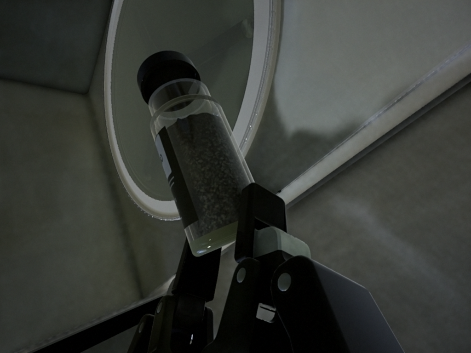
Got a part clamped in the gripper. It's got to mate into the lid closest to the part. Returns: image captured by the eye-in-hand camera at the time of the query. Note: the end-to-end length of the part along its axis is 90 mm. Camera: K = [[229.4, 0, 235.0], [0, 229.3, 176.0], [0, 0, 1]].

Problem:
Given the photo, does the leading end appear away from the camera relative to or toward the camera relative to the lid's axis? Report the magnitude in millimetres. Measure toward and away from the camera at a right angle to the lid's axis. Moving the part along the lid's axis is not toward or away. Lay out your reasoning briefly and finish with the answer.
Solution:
Leading end at (179, 101), lid at (172, 88)
Gap along the axis ≈ 31.7 mm
Pushed straight in, it lands at (164, 69)
Its miss has a component of 20.6 px toward the camera
Scale that way ≈ 1.24 px/mm
Offset = 20.6 / 1.24 = 16.6 mm
Answer: toward, 16.6 mm
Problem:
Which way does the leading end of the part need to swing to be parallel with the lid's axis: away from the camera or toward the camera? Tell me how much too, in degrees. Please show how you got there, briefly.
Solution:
If it were straight, the part would be seen about 44° from end-on
It's seen about 54° from end-on
Its back end leans 54 - 44 = 10° away from the camera, so its leading end points toward the camera
Answer: away, 10°
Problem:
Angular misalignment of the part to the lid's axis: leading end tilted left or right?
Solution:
right
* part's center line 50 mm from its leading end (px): (208, 173)
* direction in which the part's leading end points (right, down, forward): [-0.38, -0.89, 0.25]
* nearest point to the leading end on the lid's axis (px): (187, 118)
